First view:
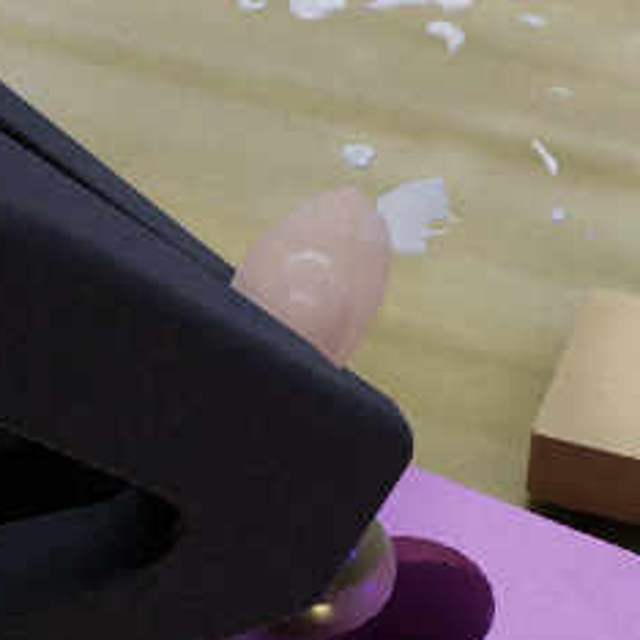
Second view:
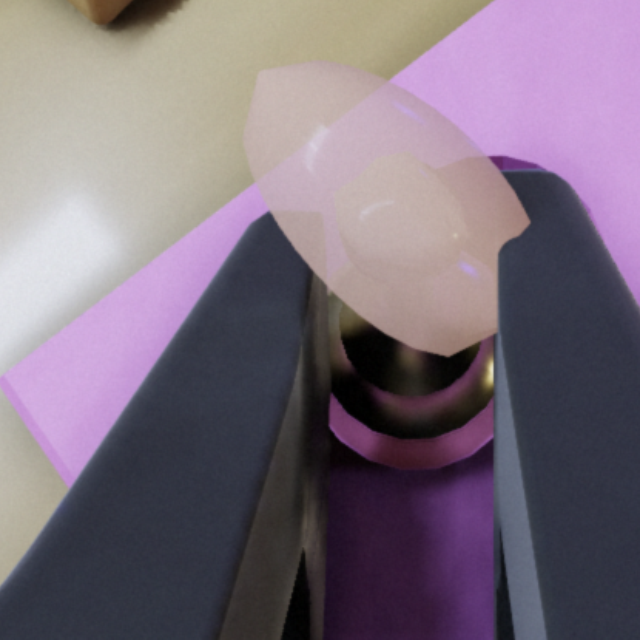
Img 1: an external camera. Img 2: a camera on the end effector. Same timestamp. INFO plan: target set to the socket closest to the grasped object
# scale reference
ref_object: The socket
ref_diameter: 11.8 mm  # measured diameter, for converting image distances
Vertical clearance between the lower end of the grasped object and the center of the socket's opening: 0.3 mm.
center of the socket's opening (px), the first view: (403,602)
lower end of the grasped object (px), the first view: (307,576)
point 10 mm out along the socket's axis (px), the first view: (410,492)
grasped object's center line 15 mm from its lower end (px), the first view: (306,407)
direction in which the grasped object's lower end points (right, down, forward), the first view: [-0.02, 0.68, 0.73]
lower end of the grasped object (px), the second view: (414,357)
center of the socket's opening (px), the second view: (493,264)
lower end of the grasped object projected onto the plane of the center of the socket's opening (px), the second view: (414,359)
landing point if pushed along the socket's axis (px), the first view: (307,579)

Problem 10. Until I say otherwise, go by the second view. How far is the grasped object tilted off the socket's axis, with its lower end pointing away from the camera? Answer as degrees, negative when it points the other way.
1

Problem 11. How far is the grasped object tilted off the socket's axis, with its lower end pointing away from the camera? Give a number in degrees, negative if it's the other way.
1

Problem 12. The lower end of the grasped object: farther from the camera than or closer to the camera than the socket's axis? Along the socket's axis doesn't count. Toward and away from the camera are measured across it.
closer

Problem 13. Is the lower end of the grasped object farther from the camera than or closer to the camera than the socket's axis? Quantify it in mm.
4.8 mm closer

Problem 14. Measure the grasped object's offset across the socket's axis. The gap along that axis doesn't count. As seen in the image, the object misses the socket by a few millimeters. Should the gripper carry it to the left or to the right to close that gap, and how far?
To the right, 4.3 mm

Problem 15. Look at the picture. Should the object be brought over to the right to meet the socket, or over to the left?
right
